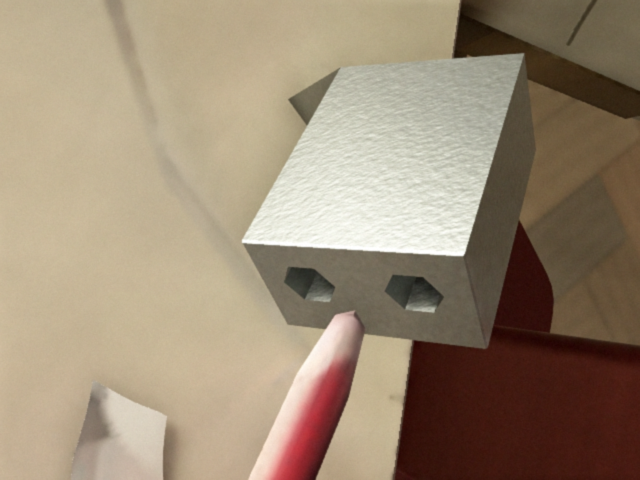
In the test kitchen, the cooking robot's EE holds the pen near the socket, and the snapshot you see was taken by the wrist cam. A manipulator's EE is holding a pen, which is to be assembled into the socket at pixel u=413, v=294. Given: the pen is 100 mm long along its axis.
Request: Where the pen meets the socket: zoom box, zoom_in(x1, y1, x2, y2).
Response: zoom_in(210, 130, 560, 480)
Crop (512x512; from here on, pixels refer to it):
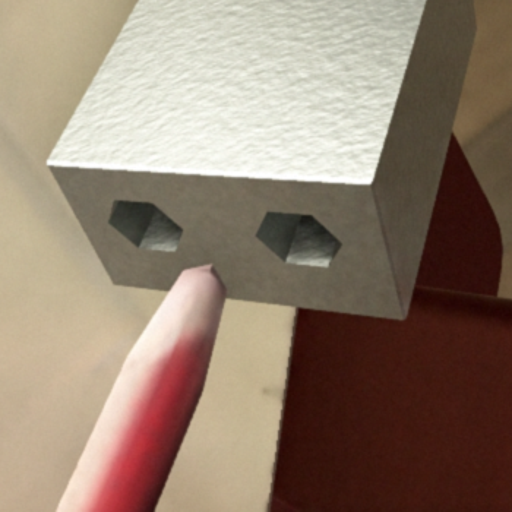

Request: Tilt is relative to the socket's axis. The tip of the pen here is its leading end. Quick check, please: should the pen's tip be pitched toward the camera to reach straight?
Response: No

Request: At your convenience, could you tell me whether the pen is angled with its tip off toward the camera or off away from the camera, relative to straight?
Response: Toward

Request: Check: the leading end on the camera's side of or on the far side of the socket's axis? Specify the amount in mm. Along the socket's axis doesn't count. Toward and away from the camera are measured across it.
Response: camera's side, 4.9 mm

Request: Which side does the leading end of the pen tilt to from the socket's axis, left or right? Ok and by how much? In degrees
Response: right, 1°

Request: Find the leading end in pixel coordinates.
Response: (212, 263)

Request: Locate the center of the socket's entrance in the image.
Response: (298, 239)

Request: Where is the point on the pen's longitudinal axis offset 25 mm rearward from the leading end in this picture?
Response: (122, 472)

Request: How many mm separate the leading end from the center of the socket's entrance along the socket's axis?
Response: 10.5 mm

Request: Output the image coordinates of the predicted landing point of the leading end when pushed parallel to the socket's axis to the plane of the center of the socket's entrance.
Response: (240, 192)
